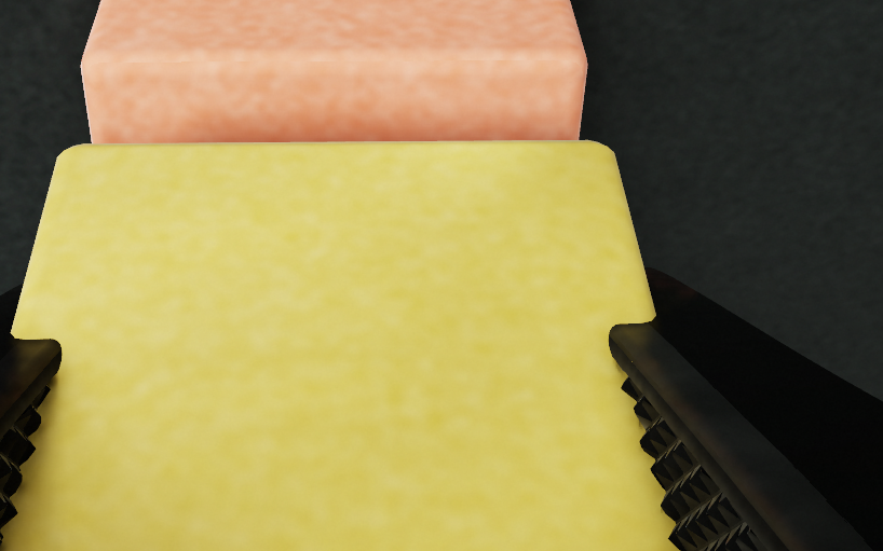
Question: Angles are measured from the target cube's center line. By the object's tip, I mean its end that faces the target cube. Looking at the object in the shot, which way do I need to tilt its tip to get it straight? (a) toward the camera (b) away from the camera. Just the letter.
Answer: b
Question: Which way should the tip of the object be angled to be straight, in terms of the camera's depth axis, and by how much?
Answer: Away from the camera, 5°
